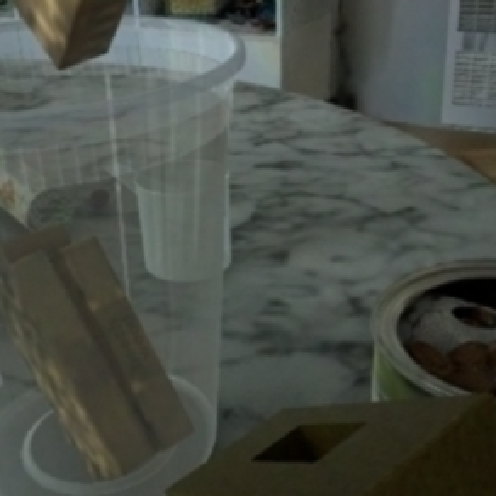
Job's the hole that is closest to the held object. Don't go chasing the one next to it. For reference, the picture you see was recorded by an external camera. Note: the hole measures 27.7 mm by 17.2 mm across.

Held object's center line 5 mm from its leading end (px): (83, 12)
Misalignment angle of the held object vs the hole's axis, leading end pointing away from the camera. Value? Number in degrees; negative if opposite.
-10
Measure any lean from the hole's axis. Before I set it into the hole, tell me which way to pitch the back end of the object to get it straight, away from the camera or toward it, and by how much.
Toward the camera by 10°
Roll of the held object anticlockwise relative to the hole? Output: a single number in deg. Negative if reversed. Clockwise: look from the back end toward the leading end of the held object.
0
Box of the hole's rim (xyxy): [249, 421, 368, 463]
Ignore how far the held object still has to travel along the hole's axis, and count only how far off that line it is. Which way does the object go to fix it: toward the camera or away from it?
Away from the camera, 2.5 mm.
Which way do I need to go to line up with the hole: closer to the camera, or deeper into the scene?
Deeper into the scene.
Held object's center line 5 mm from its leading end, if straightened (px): (85, 9)
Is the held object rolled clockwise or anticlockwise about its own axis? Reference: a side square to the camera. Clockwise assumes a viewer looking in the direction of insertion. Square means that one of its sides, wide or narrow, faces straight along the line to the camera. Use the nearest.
Anticlockwise
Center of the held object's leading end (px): (96, 29)
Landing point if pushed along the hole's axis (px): (306, 445)
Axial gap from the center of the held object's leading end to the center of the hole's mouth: 104.9 mm
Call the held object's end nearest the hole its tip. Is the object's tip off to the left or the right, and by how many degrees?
The right, 8°
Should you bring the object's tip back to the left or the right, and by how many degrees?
The left, 8°
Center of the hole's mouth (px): (306, 442)
